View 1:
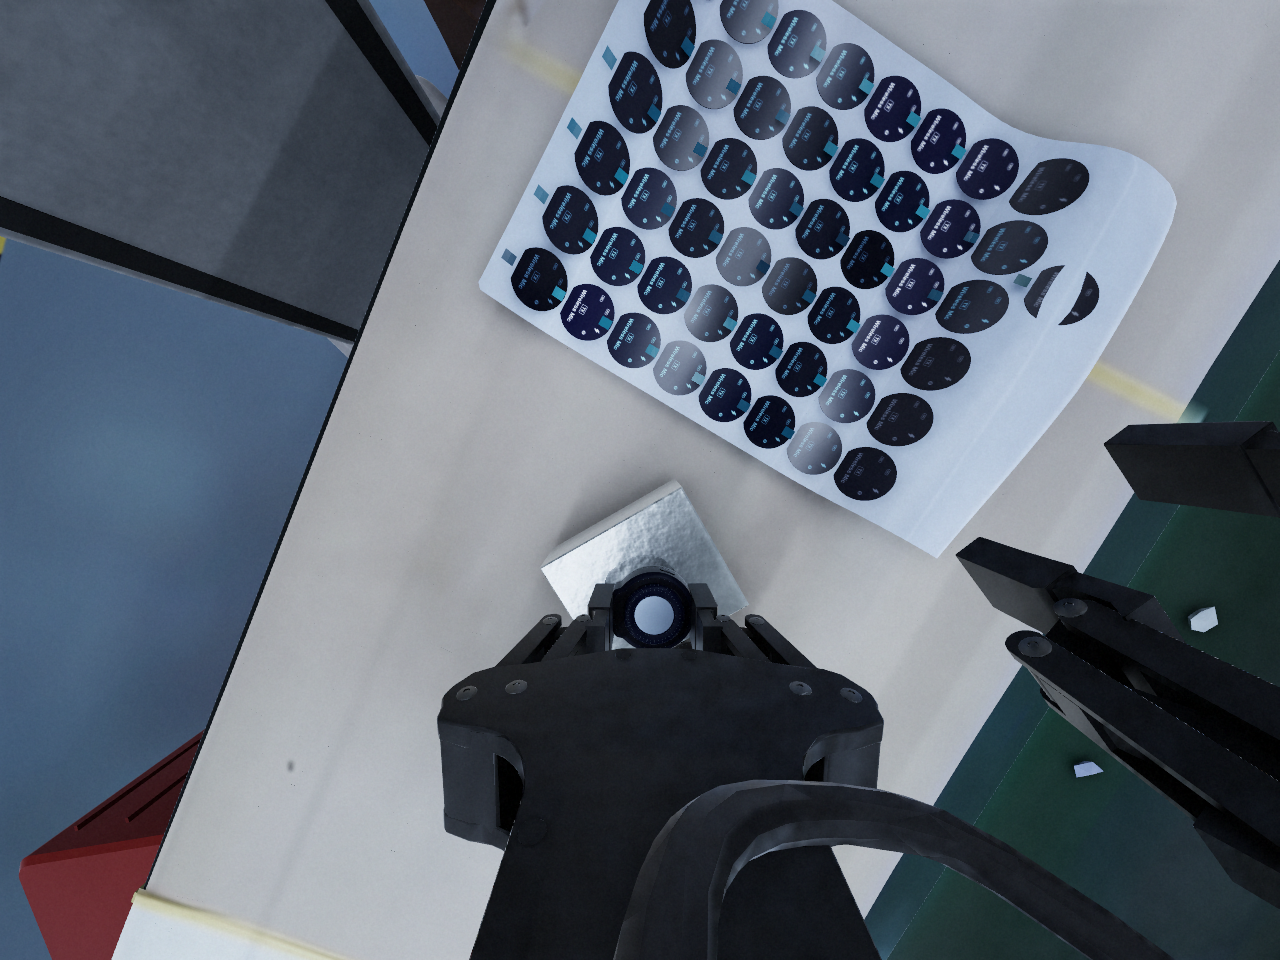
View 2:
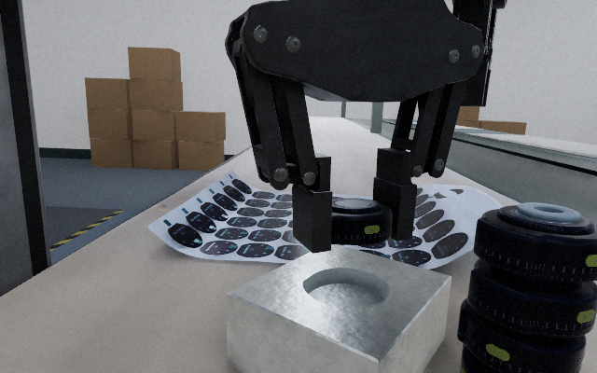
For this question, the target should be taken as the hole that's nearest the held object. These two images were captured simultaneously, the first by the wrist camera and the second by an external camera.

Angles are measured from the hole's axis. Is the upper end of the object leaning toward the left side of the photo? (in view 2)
Yes
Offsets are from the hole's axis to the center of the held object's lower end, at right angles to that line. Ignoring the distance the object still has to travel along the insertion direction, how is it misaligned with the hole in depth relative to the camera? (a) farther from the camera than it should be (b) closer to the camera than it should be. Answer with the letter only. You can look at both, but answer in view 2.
a
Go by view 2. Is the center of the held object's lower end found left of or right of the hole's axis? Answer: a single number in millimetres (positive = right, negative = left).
0
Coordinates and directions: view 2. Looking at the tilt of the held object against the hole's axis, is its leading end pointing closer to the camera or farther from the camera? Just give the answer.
closer
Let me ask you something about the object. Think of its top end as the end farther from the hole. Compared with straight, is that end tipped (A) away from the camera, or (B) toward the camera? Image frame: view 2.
A
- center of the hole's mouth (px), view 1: [642, 590]
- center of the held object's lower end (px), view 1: [650, 602]
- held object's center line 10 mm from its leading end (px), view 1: [651, 613]
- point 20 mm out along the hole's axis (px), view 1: [643, 611]
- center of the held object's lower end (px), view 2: [350, 234]
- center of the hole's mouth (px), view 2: [346, 285]
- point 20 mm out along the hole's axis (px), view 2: [349, 236]
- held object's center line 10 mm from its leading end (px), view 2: [350, 208]
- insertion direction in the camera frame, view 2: [-0.03, 0.98, 0.21]
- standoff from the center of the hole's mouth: 19 mm
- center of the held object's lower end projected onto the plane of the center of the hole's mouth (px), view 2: [347, 280]
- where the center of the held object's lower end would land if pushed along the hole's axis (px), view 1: [648, 583]
